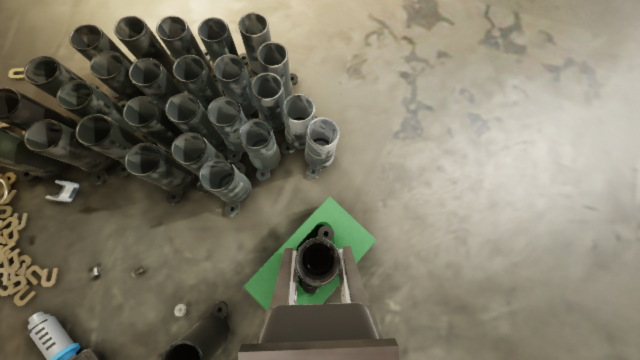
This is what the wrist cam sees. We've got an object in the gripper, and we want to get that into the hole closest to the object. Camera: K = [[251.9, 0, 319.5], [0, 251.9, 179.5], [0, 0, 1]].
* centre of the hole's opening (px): (315, 258)
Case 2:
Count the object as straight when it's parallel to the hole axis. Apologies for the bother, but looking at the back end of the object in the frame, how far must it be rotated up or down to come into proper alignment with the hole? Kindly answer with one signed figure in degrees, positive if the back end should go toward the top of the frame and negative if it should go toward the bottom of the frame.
-2°
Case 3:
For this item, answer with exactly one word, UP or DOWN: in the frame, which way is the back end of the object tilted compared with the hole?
UP
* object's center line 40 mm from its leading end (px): (318, 261)
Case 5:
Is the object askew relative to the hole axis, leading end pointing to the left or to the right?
right
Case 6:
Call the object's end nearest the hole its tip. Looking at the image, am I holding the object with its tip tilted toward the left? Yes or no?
No
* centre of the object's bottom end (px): (318, 258)
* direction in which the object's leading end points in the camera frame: [0.00, 0.27, 0.96]
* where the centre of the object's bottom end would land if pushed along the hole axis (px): (318, 258)
